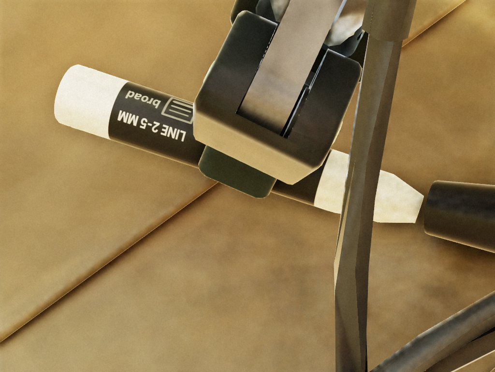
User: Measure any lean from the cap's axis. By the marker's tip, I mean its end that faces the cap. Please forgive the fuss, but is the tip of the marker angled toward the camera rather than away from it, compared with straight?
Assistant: No
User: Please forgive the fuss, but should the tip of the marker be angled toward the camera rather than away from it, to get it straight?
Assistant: Yes
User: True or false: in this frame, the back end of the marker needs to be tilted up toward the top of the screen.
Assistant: False
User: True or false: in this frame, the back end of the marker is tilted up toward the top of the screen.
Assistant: True
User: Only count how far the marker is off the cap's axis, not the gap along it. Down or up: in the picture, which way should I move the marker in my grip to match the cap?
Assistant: up
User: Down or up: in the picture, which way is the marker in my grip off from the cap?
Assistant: down
